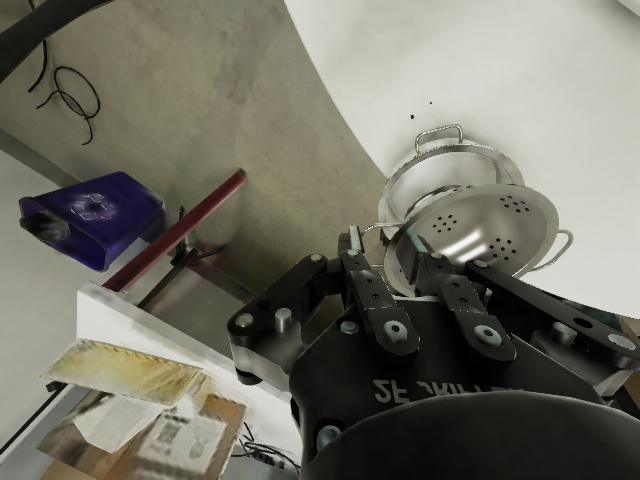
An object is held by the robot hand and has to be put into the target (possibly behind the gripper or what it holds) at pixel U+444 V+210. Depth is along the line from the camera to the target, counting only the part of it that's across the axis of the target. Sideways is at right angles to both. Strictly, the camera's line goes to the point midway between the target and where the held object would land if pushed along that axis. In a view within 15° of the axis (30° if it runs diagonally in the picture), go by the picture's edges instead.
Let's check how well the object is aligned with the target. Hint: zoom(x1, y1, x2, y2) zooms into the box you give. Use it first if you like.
zoom(340, 60, 570, 290)
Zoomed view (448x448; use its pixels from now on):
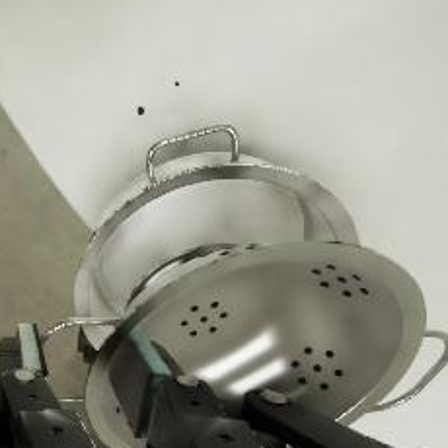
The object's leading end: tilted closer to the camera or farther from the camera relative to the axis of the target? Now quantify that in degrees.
8° closer
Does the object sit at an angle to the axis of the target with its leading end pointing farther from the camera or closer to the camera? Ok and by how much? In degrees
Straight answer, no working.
8° closer
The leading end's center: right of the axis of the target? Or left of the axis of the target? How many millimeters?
3.9 mm left
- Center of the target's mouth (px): (204, 293)
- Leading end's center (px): (197, 308)
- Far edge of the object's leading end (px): (210, 356)
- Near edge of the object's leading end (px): (181, 251)
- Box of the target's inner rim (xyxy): [86, 178, 344, 380]
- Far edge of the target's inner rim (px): (228, 377)
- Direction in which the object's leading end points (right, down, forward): [0.02, -0.65, 0.76]
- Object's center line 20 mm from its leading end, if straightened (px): (205, 338)
